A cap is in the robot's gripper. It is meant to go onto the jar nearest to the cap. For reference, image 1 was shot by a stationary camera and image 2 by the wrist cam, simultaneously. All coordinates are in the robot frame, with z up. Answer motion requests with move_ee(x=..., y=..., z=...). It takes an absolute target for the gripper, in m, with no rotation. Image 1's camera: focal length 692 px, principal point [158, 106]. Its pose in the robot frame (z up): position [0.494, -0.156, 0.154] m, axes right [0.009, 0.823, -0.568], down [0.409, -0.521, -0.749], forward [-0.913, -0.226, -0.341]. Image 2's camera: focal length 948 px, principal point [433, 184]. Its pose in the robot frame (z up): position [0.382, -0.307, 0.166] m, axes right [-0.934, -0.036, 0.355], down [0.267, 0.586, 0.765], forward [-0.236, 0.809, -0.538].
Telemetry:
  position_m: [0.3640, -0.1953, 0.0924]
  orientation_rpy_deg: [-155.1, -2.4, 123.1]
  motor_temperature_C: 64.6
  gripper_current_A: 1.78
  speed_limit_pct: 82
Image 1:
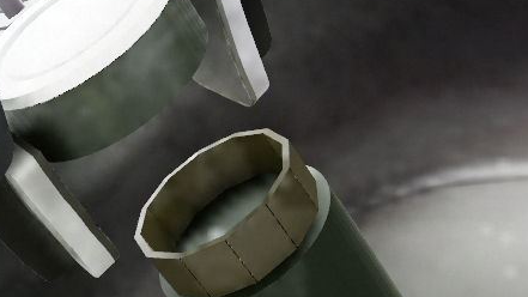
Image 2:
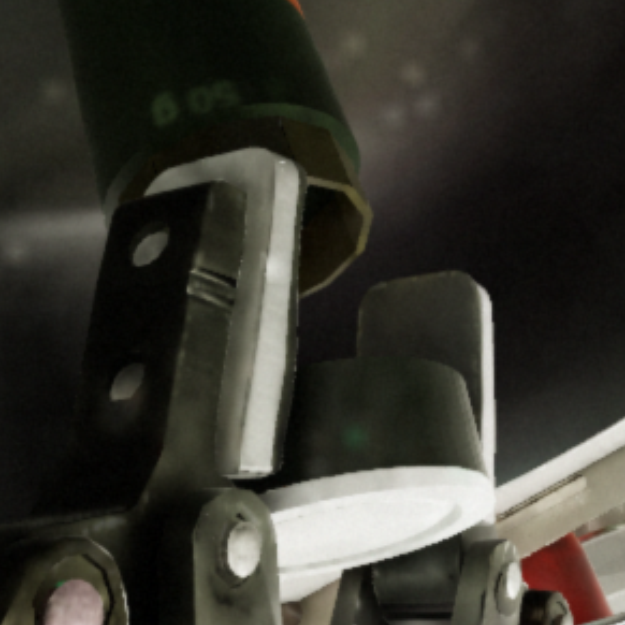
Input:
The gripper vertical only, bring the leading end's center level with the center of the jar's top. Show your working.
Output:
Now at [0.3640, -0.1953, 0.0924]
Move by [0.0000, 0.0000, -0.0288]
x: 0.3640 + 0.0000 = 0.3640
y: -0.1953 + 0.0000 = -0.1953
z: 0.0924 - 0.0288 = 0.0636
Answer: move_ee(x=0.3640, y=-0.1953, z=0.0636)
